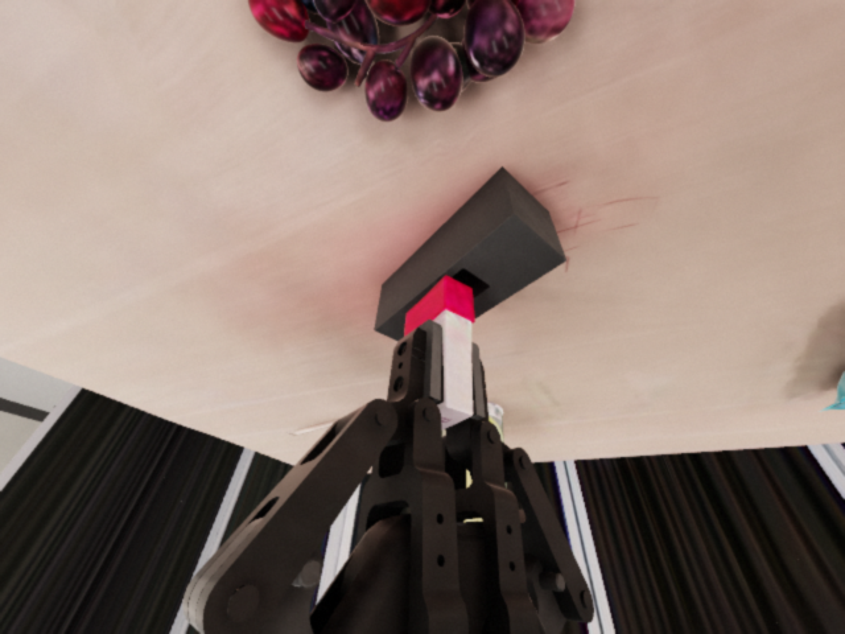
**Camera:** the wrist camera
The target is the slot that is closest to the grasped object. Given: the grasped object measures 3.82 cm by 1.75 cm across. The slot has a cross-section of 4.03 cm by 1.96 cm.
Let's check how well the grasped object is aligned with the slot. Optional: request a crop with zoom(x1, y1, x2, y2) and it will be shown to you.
zoom(360, 200, 550, 390)
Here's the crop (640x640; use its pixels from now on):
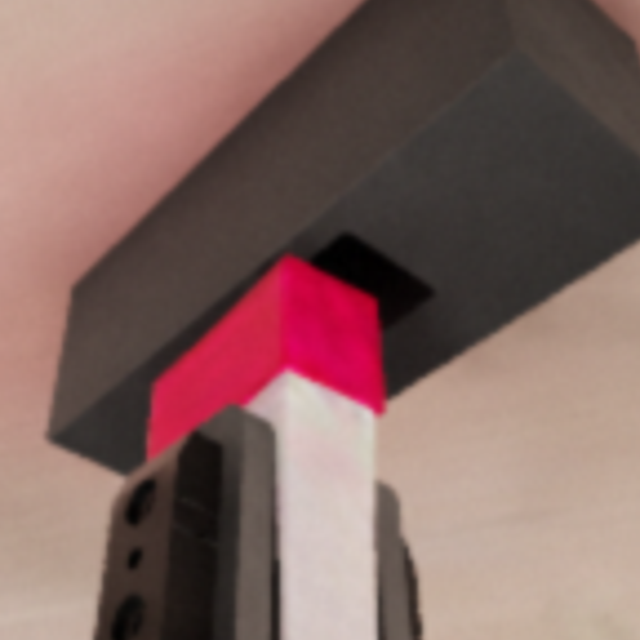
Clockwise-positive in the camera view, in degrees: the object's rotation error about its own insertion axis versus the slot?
-6°
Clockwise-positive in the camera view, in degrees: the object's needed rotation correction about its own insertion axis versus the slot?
6°
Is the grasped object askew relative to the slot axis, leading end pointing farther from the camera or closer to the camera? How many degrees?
Closer, 1°
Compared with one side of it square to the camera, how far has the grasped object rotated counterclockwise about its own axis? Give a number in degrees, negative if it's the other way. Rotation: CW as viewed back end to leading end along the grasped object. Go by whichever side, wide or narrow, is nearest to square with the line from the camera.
-35
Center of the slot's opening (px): (301, 330)
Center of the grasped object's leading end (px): (259, 344)
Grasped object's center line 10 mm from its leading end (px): (258, 394)
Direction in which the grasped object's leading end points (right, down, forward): [0.05, -0.79, 0.61]
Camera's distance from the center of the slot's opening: 17.0 cm
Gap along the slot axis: 3 mm
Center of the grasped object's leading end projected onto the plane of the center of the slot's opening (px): (260, 330)
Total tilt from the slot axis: 1°
